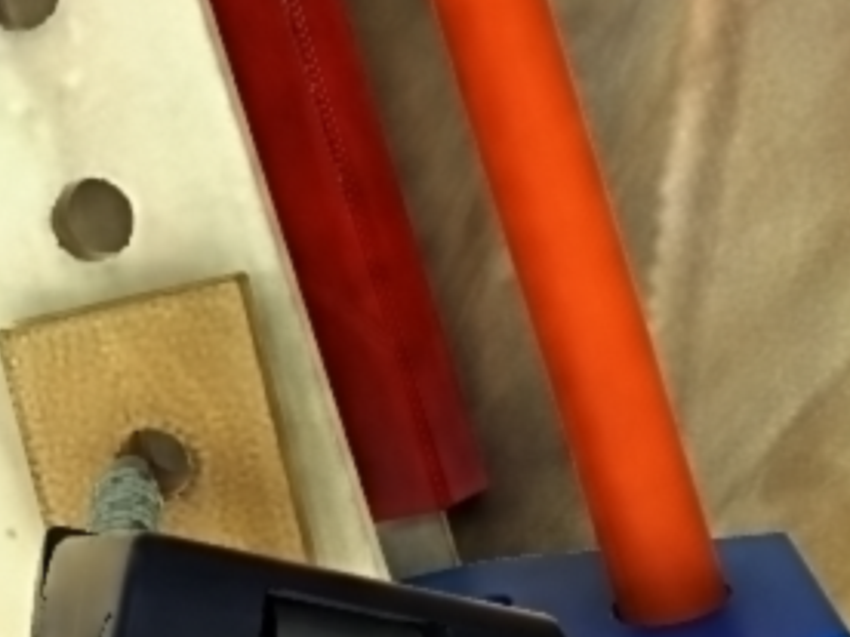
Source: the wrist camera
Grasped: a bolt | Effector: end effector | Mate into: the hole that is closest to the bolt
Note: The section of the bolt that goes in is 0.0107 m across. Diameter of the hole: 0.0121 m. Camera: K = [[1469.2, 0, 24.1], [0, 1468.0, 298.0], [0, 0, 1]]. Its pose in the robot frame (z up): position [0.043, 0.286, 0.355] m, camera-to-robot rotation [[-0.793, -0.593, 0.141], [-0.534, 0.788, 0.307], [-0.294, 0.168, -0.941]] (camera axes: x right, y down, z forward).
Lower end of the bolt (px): (130, 474)
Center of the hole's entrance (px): (152, 466)
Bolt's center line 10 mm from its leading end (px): (126, 507)
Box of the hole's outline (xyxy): [115, 430, 190, 503]
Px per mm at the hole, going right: 6.1
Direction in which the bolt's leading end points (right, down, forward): [0.13, -0.39, 0.91]
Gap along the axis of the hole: 7.5 mm
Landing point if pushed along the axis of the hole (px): (140, 461)
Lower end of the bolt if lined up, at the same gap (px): (142, 480)
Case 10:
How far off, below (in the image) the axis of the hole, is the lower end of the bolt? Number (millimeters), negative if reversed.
-0.8
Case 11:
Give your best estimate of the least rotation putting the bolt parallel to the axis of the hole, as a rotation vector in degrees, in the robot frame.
[6, 15, 0]
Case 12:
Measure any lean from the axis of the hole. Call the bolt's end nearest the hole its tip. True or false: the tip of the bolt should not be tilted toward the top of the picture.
True
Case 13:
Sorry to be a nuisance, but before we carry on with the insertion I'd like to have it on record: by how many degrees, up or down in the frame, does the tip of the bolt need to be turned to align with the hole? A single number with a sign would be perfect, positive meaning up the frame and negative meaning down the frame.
-13°
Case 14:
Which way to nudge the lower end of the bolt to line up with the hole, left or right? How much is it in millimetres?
Right, 1.9 mm
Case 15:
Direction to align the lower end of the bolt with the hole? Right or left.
Right
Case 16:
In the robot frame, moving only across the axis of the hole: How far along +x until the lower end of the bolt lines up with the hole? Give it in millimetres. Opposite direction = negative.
-2.0
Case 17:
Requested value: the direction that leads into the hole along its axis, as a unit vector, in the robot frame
[0.00, 0.00, -1.00]
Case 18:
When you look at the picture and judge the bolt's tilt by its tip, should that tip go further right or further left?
The tip should go further right.
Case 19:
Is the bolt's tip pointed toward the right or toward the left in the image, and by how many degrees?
Toward the left, 9°
